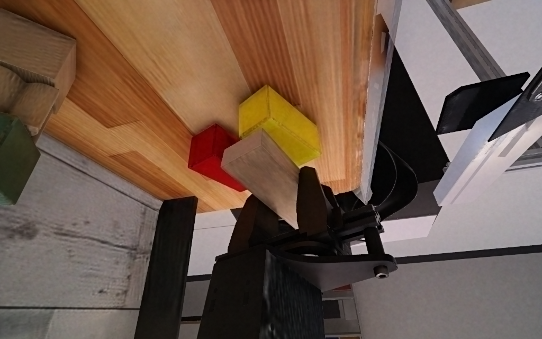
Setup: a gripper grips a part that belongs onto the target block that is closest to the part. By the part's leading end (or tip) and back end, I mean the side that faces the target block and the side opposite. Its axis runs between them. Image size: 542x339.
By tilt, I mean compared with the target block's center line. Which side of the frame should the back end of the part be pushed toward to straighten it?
Right

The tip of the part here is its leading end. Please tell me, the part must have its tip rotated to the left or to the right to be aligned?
To the left.

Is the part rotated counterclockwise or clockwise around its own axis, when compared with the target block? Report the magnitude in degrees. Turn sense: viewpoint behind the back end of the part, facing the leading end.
Clockwise, 6.4°

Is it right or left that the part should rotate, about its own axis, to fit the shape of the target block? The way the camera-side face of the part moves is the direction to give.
Left

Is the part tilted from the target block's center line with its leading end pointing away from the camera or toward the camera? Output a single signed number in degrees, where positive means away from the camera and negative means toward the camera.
13.8

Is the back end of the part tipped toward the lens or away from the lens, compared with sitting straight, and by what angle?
Toward the lens, 13.8°

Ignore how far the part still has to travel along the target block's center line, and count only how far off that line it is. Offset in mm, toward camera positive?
-4.0 mm

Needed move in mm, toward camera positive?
4.0 mm

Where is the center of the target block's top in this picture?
(283, 147)

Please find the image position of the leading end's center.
(286, 181)

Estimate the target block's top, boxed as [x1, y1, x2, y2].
[237, 117, 323, 169]

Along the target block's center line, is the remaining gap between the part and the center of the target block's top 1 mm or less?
No

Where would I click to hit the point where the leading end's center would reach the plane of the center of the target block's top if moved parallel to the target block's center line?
(283, 150)
